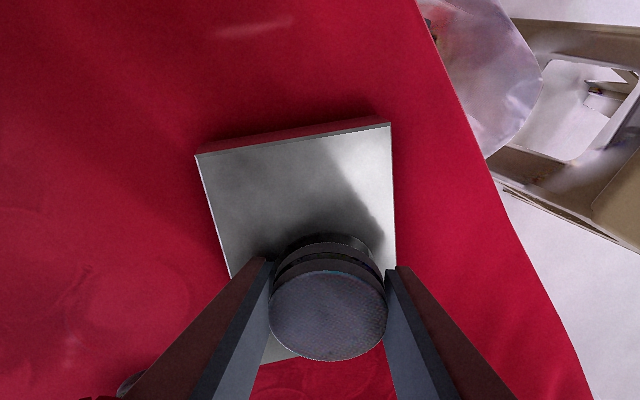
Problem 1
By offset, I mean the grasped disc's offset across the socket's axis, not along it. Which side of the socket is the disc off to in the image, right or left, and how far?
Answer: Right, 1 mm
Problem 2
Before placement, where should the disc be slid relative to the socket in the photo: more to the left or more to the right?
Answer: It should be slid more to the left.
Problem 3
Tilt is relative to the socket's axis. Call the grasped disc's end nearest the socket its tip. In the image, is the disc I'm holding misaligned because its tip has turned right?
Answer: Yes
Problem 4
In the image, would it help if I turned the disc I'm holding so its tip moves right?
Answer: No
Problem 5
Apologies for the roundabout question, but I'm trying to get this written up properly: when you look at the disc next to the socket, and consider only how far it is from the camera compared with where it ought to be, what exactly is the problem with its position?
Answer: It's too close to the camera
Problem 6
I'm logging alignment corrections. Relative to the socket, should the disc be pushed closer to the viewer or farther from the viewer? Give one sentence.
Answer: It should be pushed farther from the viewer.
